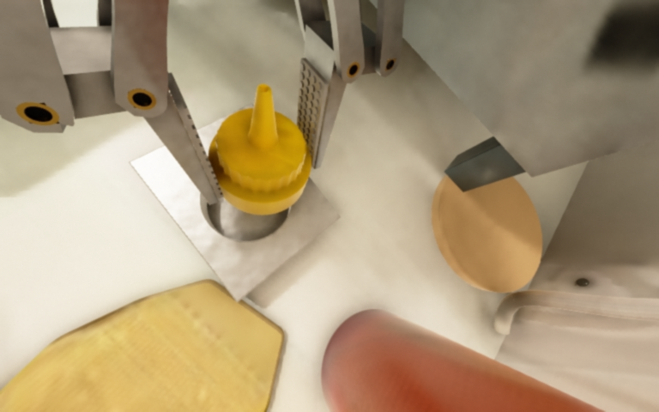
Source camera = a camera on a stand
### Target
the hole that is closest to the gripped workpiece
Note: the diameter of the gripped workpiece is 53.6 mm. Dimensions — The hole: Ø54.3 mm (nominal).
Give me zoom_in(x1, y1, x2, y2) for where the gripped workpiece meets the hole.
zoom_in(130, 40, 400, 310)
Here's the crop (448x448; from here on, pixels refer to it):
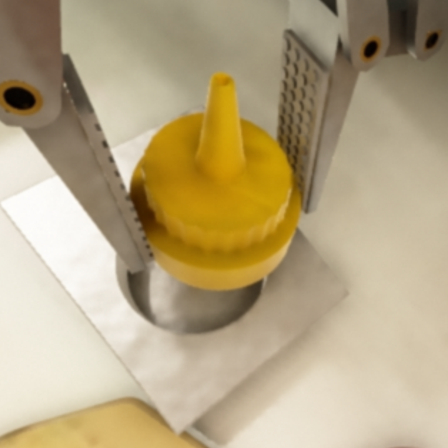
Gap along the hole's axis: 6.4 mm
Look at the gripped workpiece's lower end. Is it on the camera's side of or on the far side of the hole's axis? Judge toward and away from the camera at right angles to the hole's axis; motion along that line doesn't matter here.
Far side
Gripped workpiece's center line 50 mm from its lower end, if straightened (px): (217, 152)
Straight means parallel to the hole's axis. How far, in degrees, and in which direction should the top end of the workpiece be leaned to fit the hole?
2.5° to the left
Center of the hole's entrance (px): (196, 261)
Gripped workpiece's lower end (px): (220, 222)
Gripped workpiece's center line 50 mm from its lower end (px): (222, 128)
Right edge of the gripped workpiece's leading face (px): (289, 217)
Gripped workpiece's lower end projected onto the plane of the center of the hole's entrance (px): (220, 228)
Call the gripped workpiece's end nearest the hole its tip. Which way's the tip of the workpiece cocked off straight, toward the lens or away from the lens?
Toward
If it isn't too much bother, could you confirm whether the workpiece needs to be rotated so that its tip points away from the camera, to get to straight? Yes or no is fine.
Yes
